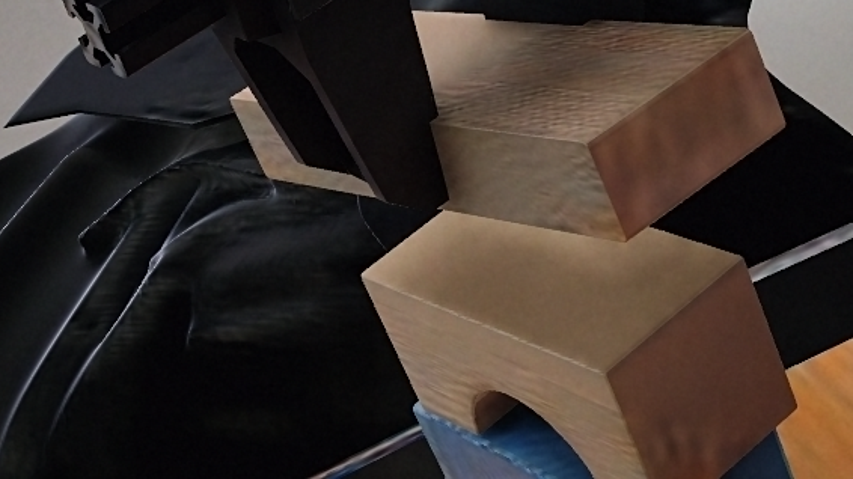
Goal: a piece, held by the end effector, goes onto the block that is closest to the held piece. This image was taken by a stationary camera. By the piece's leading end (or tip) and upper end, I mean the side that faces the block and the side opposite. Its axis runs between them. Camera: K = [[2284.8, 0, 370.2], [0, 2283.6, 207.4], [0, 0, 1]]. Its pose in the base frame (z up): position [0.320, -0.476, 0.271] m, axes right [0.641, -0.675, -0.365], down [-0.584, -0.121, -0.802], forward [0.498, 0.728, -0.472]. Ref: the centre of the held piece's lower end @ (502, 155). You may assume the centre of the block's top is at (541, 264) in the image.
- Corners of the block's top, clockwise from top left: (355, 274), (487, 171), (747, 253), (604, 374)
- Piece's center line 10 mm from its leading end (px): (475, 94)
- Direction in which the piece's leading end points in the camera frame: [0.39, 0.86, 0.34]
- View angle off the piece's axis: 70°
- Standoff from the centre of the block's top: 29 mm
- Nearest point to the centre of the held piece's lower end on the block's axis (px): (475, 107)
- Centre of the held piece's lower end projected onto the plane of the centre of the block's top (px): (569, 318)
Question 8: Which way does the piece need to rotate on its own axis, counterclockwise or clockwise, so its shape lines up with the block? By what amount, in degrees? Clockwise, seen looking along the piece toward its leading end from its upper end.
0°
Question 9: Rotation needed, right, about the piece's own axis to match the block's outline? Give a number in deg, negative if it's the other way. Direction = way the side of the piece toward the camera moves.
0
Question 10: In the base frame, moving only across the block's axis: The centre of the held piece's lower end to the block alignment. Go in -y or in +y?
+y
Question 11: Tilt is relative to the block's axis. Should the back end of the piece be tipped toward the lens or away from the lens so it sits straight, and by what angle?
Toward the lens, 8°
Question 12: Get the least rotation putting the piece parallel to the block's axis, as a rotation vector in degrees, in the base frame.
[7, -5, 0]
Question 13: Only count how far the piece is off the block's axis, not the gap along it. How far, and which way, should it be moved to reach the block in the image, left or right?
1 mm left
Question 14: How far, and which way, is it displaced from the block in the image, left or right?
1 mm right
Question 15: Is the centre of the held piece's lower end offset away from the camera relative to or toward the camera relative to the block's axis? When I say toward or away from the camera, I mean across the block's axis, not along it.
Toward
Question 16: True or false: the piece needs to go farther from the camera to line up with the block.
True
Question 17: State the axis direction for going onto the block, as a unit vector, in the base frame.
[0.00, 0.00, -1.00]
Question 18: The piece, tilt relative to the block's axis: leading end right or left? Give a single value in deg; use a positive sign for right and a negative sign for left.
0
